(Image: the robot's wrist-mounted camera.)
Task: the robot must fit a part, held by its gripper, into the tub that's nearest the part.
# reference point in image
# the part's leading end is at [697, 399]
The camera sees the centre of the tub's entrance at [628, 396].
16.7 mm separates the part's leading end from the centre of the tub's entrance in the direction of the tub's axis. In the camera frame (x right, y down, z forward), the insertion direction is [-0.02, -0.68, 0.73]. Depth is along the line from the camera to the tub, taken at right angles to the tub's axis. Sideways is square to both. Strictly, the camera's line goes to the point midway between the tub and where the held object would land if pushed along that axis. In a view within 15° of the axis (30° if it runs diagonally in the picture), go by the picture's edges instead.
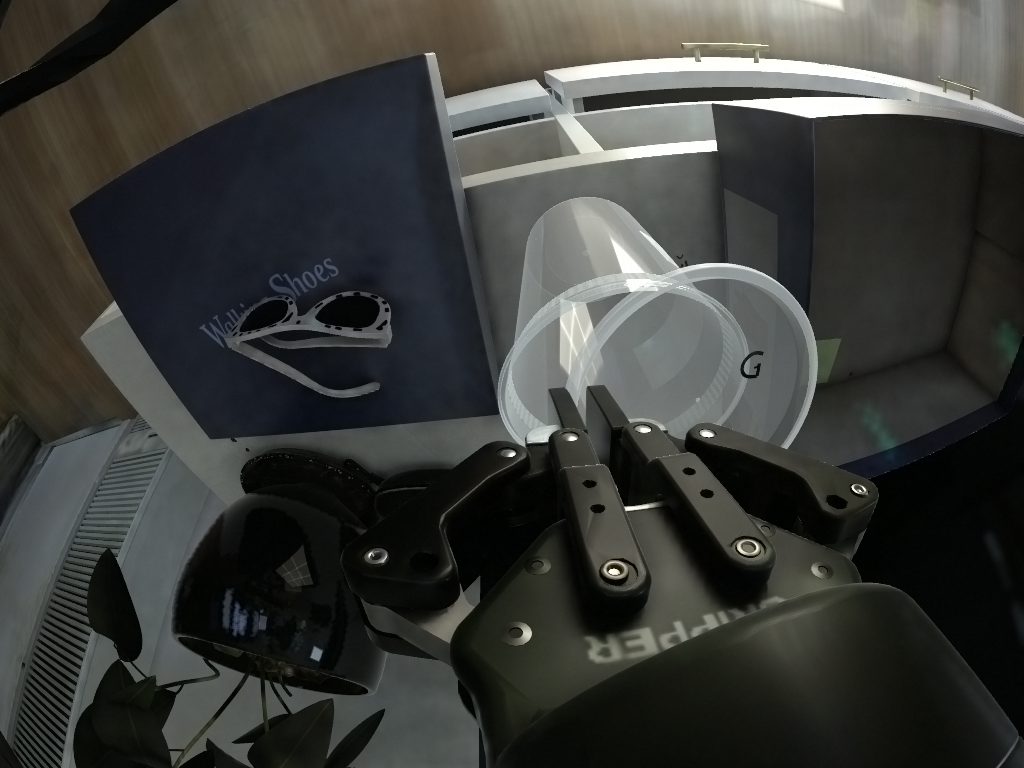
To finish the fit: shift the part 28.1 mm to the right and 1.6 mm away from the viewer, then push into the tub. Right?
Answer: Not yet. That move goes the wrong way. Swing the part's tail end 8.7 degrees to the left and 13.1 degrees away from the viewer, pivoting on its leading end. Move the part 28.1 mm to the left and 1.6 mm away from the viewer. Then guide it straight in.
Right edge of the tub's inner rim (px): [742, 353]
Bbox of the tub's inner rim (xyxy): [505, 290, 741, 468]
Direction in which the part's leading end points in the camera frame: [-0.05, -0.46, 0.89]
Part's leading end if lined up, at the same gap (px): [636, 424]
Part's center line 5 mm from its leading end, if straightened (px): [700, 407]
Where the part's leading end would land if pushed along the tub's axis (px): [685, 372]
